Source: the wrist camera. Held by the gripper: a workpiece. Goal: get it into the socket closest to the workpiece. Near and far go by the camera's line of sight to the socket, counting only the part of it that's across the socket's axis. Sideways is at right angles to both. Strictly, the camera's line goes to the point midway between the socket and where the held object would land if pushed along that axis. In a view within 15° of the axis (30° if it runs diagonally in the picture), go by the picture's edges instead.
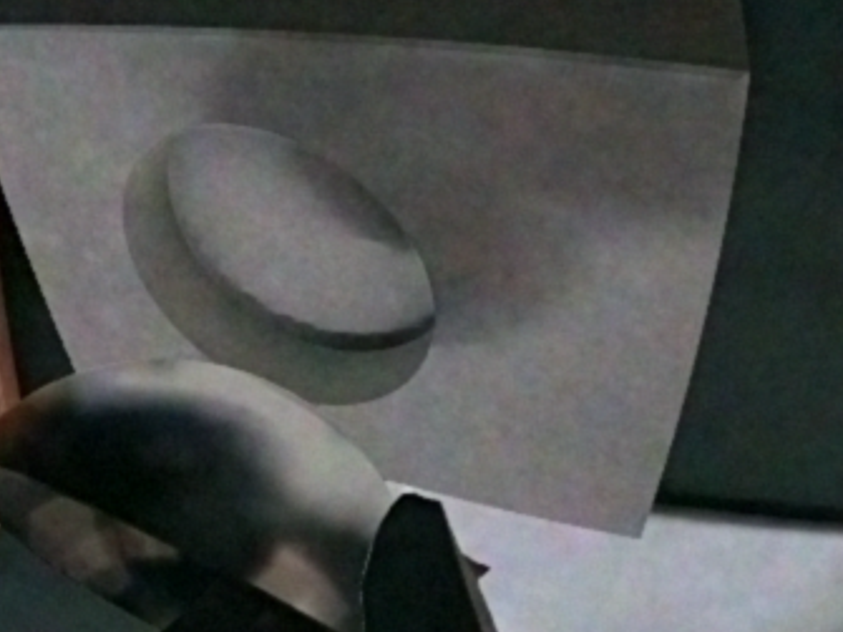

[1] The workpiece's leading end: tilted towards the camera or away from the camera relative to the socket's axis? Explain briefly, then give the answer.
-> If it were straight, the workpiece would be seen about 59° from end-on
It's seen about 67° from end-on
Its rear end leans 67 - 59 = 8° away from the camera, so its leading end points towards the camera
Answer: towards

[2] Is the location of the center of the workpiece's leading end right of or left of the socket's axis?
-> right

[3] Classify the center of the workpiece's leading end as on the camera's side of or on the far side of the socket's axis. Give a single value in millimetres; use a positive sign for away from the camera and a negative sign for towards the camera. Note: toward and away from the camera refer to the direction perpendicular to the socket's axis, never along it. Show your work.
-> Leading end at (258, 428), socket at (266, 280)
Gap along the axis ≈ 29.5 mm
Pushed straight in, it lands at (358, 273)
Its miss has a component of 58.5 px towards the camera
Scale that way ≈ 4.7 px/mm
Offset = 58.5 / 4.7 = 12.4 mm
Answer: -12.4

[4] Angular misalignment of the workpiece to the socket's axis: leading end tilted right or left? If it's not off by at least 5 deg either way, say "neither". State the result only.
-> left
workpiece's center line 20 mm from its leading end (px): (178, 581)
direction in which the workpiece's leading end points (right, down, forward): [0.39, -0.67, 0.63]
